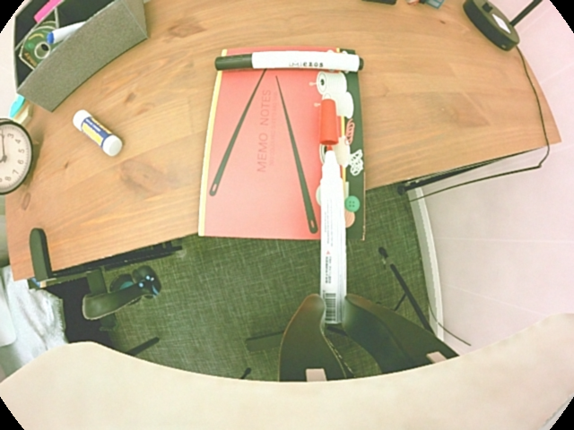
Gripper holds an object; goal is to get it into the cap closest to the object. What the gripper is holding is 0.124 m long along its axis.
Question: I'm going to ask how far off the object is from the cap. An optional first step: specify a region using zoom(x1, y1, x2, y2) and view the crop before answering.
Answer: zoom(290, 100, 390, 200)
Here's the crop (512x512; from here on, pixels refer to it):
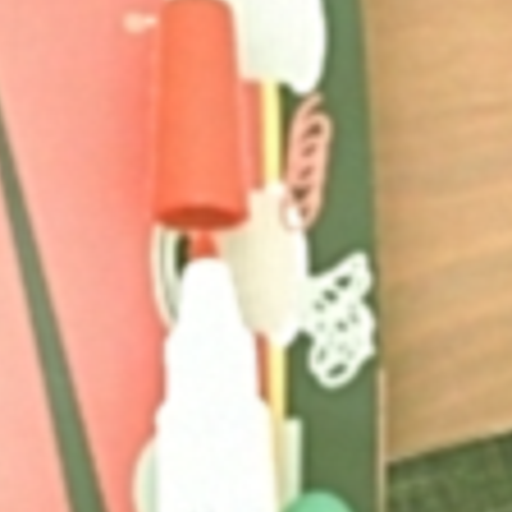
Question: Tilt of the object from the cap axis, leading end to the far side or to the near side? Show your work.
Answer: If it were straight, the object would be seen about 72° from end-on
It's seen about 57° from end-on
Its rear end leans 72 - 57 = 15° to the near side, so its leading end points to the far side
Answer: far side
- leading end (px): [203, 238]
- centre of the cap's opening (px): [200, 217]
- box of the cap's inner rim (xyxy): [158, 203, 241, 230]
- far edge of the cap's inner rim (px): [200, 230]
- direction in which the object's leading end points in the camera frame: [0.03, -0.96, 0.29]
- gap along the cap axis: 2.7 mm
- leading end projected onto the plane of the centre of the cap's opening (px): [203, 221]
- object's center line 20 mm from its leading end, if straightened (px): [203, 369]
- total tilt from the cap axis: 15°
